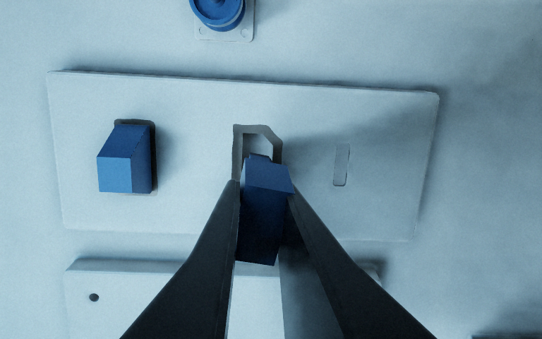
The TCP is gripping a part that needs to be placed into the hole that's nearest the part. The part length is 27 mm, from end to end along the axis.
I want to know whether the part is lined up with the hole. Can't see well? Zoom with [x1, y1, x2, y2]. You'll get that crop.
[170, 80, 350, 260]
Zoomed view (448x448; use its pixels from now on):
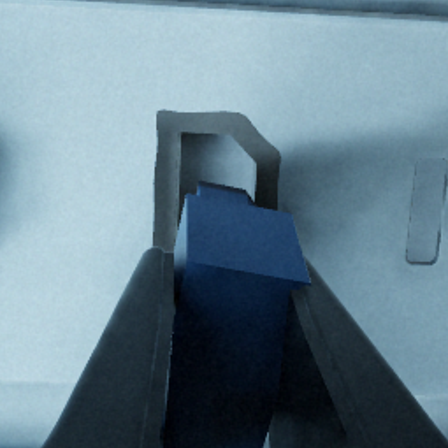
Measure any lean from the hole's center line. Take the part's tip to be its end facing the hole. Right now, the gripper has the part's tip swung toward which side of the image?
Left
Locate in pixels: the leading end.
(215, 247)
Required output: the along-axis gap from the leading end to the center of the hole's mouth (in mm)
4 mm
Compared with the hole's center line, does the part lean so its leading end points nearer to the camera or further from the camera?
Nearer
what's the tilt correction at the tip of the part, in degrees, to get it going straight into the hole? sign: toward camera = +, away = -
-7°
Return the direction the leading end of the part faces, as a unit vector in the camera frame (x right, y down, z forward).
[-0.07, -0.41, 0.91]
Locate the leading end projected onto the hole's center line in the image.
(214, 215)
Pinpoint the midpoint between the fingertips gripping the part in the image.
(215, 272)
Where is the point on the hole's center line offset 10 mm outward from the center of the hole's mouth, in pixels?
(214, 229)
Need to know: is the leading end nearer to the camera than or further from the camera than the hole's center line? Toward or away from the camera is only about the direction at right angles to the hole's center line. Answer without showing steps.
Further
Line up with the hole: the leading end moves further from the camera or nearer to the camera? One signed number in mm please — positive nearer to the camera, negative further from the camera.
4
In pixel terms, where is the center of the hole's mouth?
(215, 206)
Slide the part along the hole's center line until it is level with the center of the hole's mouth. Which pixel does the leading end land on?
(215, 237)
